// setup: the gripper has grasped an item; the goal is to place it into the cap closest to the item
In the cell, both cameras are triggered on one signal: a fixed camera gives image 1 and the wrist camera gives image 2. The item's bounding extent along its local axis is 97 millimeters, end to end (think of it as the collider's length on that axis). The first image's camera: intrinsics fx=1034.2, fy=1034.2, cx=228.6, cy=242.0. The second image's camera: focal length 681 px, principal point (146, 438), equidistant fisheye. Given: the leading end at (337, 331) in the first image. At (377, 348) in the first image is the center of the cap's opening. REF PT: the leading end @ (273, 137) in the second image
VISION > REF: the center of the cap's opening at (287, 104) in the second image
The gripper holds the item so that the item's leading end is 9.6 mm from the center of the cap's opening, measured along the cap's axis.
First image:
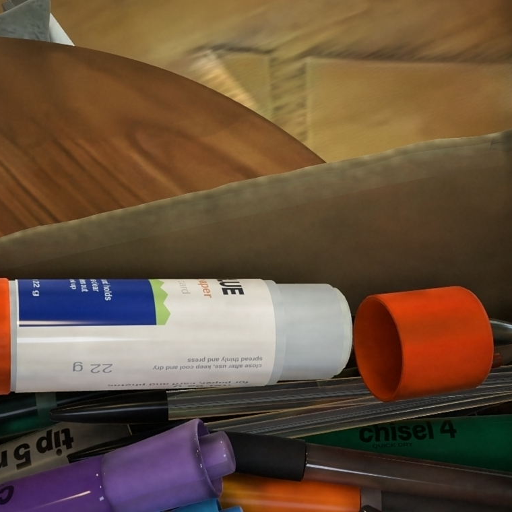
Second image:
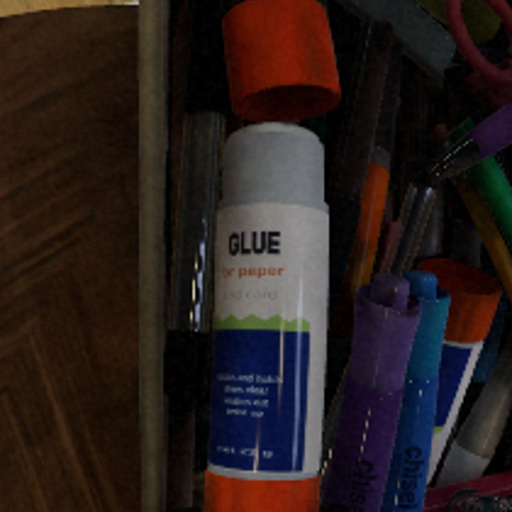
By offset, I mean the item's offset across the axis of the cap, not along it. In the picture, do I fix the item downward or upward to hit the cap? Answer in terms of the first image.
Fix it downward in the picture.

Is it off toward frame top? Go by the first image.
Yes

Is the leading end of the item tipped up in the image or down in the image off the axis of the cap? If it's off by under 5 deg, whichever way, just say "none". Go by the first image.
down

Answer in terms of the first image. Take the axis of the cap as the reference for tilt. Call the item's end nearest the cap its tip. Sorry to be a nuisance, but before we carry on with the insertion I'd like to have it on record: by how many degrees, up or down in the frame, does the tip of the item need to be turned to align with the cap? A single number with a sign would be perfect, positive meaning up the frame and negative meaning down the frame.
+6°

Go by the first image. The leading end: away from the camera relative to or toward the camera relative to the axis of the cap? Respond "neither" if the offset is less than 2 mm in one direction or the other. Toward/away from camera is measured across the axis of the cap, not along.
neither

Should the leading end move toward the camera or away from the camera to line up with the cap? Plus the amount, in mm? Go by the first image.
toward, 1.4 mm

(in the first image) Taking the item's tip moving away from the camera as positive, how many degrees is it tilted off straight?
-4°
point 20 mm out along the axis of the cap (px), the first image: (304, 357)
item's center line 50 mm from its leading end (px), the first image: (140, 330)
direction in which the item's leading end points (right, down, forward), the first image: [0.96, 0.02, 0.26]
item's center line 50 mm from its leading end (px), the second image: (273, 341)
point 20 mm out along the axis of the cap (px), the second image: (298, 179)
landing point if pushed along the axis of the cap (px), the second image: (268, 101)
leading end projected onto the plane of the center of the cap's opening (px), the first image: (371, 327)
